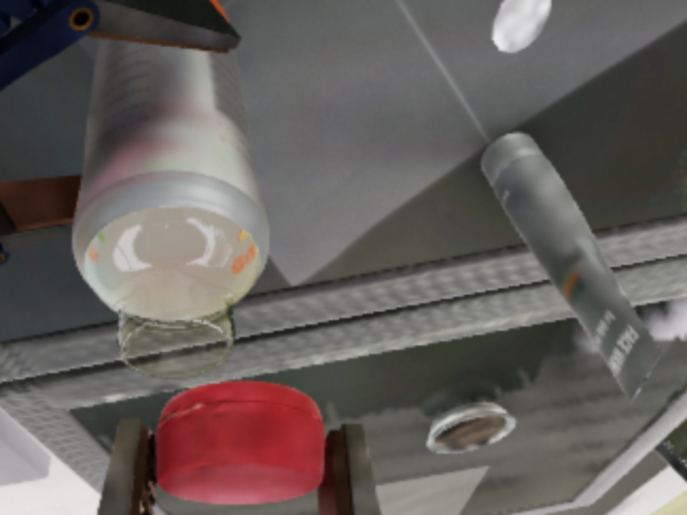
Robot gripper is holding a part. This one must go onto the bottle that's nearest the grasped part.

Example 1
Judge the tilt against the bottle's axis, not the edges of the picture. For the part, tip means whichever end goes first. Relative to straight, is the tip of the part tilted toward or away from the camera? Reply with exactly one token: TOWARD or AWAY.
TOWARD
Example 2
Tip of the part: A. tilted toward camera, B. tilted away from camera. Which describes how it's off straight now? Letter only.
A
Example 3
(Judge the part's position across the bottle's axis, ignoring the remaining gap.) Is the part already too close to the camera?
Yes
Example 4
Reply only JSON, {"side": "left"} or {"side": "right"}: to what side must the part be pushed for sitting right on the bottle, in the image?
{"side": "left"}
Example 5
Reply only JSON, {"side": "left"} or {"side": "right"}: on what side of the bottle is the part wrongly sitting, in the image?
{"side": "right"}
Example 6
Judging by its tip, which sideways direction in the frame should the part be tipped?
Left
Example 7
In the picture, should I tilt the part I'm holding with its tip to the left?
Yes
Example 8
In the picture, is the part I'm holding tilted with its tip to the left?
No
